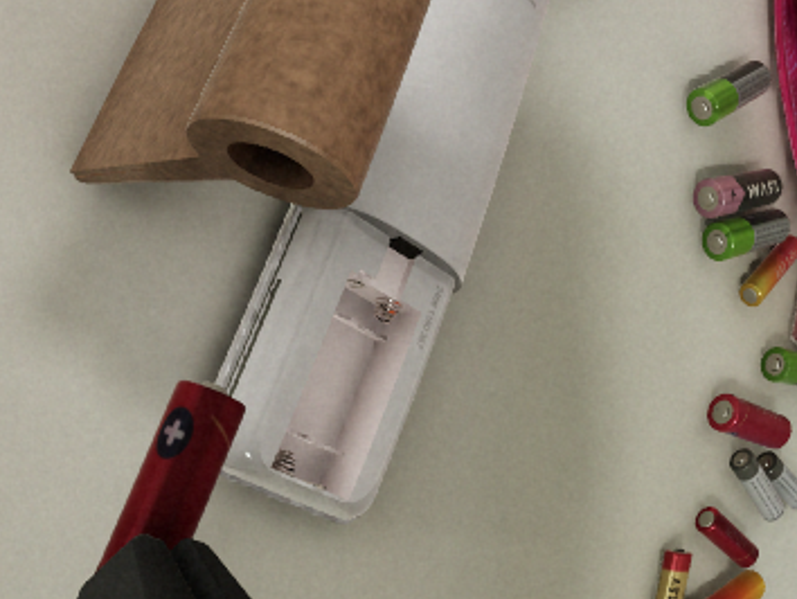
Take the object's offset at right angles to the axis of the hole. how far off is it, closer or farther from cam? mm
closer, 1.8 mm
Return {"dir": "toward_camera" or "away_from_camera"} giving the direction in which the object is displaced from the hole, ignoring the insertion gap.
{"dir": "toward_camera"}
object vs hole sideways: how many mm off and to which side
5.0 mm, right
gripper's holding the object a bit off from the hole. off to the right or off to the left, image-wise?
to the right
